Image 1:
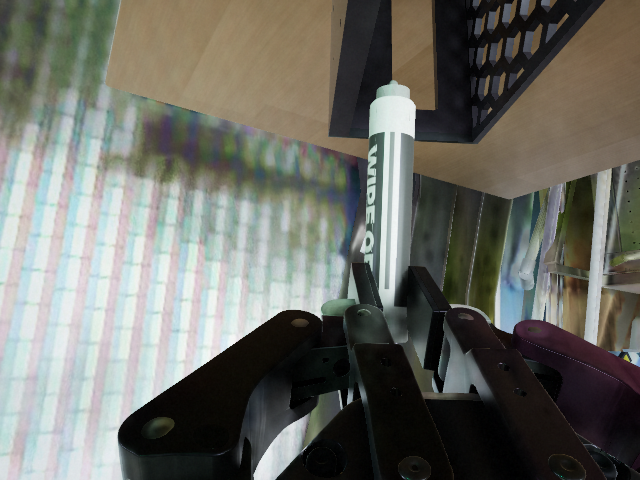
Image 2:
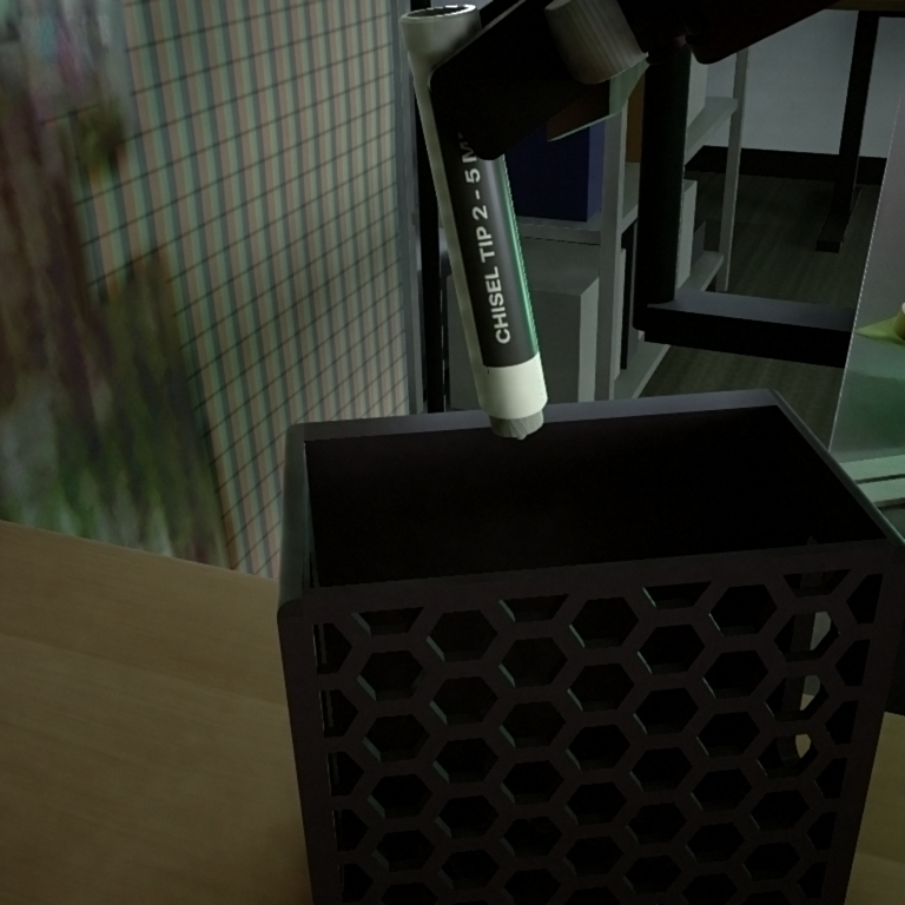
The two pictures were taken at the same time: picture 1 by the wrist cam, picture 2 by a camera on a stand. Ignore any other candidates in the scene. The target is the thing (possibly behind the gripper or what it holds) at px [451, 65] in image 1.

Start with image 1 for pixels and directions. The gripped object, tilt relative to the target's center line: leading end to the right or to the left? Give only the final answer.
right

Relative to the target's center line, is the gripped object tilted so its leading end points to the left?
no

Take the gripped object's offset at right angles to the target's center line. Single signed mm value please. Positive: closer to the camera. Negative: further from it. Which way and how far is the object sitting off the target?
-2.5

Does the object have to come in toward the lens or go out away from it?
in

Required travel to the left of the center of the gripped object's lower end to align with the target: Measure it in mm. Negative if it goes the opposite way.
-22.0

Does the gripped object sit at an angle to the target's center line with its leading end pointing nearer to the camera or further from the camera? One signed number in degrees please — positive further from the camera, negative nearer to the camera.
-9

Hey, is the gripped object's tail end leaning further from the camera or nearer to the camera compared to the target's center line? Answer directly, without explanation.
further
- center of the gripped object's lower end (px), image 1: x=393, y=80
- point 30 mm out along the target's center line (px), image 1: x=454, y=137
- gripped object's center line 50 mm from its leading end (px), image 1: x=388, y=205
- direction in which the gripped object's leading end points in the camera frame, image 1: [0.05, -1.00, 0.08]
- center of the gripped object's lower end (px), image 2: x=520, y=438
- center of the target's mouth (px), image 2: x=570, y=485
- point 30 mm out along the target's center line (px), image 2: x=573, y=369
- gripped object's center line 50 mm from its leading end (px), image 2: x=486, y=249
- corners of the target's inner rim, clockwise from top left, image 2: x=303, y=440, x=777, y=404, x=888, y=538, x=301, y=589
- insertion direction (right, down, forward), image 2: [0.03, 0.88, 0.48]
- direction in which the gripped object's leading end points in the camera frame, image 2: [0.19, 0.86, 0.48]
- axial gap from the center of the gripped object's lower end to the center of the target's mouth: 2.3 mm
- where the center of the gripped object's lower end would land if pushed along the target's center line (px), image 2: x=520, y=446
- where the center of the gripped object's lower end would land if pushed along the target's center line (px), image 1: x=393, y=75
